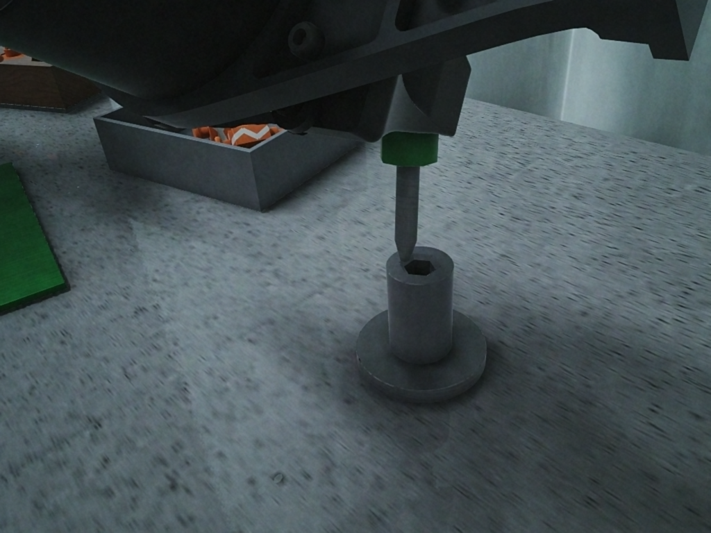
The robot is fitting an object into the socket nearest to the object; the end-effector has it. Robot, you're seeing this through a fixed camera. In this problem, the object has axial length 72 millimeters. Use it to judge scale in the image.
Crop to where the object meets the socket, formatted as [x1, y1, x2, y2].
[320, 180, 480, 340]
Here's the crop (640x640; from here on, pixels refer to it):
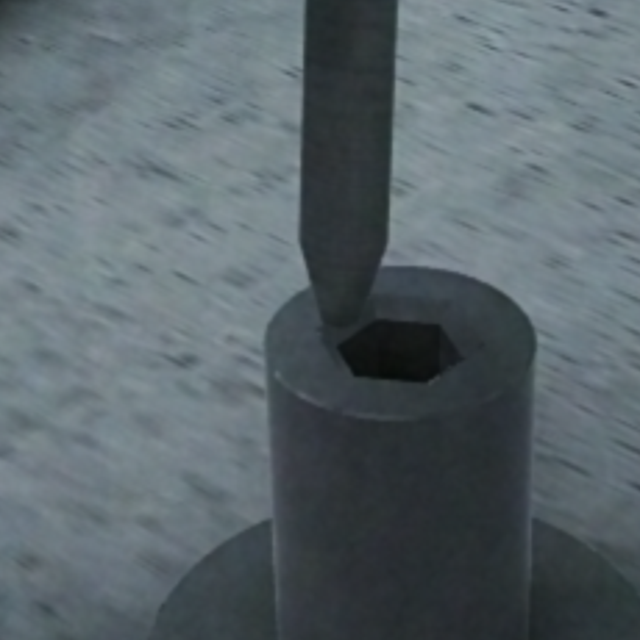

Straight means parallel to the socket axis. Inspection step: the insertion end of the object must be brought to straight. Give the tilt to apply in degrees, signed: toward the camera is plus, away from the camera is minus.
-12°

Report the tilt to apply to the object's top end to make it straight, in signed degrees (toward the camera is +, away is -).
+12°

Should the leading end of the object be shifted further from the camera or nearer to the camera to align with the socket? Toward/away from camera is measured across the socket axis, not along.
Further

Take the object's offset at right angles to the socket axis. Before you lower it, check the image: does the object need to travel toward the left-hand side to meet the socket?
No

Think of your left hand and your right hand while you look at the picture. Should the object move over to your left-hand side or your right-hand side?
It should move over to the right-hand side.

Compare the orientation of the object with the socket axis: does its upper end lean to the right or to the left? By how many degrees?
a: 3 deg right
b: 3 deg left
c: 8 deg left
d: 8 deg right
a

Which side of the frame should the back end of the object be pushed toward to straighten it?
Left
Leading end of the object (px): (340, 322)
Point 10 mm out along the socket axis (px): (398, 232)
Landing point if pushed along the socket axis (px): (341, 358)
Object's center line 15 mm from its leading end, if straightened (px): (335, 159)
